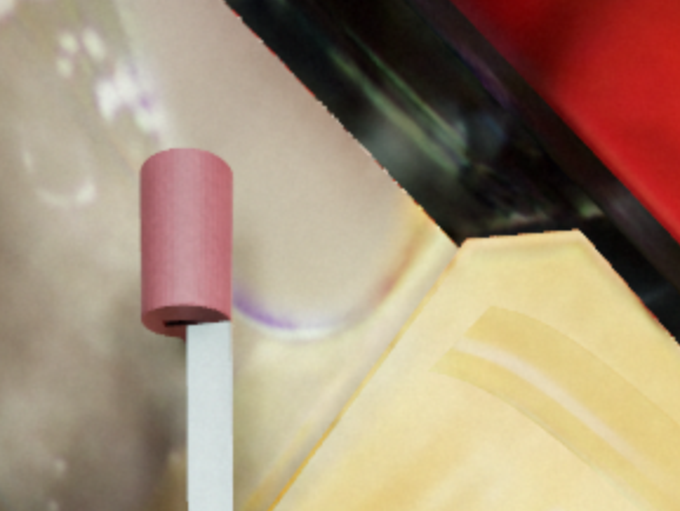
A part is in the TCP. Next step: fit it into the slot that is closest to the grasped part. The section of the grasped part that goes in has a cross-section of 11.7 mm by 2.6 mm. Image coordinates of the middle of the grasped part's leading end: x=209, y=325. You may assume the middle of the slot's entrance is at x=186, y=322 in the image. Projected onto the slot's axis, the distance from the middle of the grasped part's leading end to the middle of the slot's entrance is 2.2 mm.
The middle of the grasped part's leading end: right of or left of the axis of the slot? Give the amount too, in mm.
Right, 6.2 mm

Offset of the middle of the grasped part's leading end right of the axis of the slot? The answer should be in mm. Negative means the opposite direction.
6.2

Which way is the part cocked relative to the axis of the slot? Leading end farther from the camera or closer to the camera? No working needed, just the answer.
Farther

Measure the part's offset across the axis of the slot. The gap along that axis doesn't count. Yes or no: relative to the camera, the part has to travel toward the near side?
No

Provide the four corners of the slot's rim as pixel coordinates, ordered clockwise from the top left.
x=161, y=321, x=208, y=319, x=210, y=324, x=164, y=326

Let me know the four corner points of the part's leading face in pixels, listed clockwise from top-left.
x=186, y=324, x=230, y=320, x=232, y=325, x=188, y=329

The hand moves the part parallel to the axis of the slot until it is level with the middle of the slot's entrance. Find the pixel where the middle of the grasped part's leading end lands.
x=209, y=316
